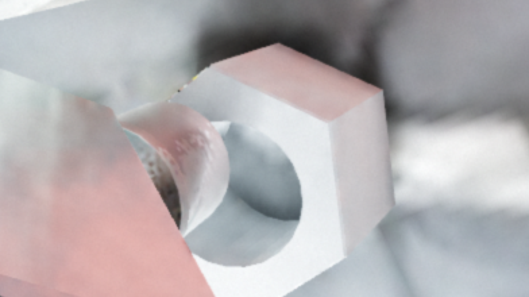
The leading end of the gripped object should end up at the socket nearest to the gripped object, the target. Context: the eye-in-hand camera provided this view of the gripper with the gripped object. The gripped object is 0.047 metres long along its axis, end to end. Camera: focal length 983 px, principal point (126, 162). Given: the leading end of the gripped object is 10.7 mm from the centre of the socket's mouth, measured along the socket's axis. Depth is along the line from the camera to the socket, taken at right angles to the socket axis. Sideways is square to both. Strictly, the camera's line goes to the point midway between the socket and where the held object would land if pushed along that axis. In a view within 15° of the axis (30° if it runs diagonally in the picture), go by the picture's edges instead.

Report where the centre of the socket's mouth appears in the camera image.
(226, 195)
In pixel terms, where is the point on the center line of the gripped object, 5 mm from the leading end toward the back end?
(153, 172)
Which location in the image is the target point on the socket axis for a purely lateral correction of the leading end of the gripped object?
(199, 212)
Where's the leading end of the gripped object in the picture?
(165, 165)
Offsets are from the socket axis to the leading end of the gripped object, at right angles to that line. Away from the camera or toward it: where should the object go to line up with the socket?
Toward it
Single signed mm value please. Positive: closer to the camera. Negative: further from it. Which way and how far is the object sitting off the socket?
-1.0
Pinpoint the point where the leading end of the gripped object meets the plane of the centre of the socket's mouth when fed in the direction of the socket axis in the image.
(195, 151)
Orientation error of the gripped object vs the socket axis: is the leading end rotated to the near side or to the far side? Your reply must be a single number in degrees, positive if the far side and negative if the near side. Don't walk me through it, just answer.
4
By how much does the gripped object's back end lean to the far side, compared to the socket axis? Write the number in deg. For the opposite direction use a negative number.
-4
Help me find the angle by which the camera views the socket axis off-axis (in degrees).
26°
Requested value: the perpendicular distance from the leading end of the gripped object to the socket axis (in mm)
8.5 mm
